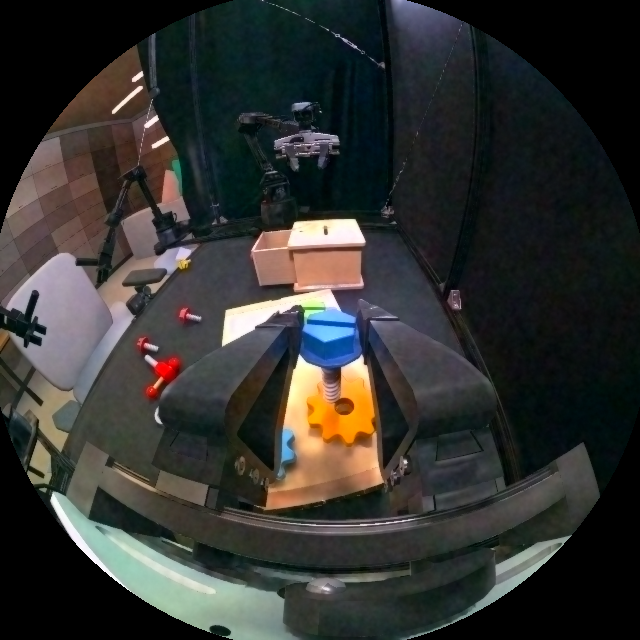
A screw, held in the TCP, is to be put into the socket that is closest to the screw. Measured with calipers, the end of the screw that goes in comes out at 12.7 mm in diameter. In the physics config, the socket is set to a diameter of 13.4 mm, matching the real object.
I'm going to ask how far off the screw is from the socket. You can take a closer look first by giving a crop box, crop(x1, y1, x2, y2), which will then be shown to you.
crop(290, 310, 390, 410)
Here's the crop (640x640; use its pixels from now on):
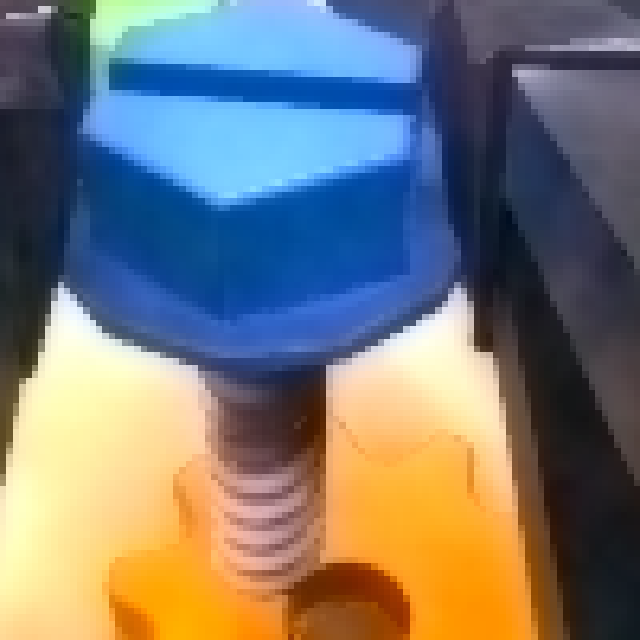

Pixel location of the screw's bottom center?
(268, 556)

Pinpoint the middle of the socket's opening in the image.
(347, 616)

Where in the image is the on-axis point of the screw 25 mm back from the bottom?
(264, 393)

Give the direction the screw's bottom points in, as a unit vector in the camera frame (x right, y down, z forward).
[0.05, 0.82, 0.57]

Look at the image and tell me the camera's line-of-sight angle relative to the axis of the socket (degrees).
26 deg

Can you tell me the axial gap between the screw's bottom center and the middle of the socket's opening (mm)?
11.0 mm

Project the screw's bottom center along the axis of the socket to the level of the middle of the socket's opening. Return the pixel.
(270, 602)

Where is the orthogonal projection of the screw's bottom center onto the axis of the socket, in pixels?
(350, 570)

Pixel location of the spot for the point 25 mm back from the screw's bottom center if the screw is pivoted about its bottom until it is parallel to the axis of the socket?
(263, 424)

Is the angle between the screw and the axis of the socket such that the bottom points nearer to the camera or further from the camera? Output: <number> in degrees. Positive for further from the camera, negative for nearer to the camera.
-8

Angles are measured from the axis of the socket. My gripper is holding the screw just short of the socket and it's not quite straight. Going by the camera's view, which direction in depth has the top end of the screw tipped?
Away from the camera

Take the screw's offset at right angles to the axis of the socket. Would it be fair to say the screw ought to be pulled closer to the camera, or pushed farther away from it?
pulled

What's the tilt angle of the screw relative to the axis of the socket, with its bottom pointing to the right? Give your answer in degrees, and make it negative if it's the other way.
0

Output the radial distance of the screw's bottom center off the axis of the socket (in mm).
8.5 mm
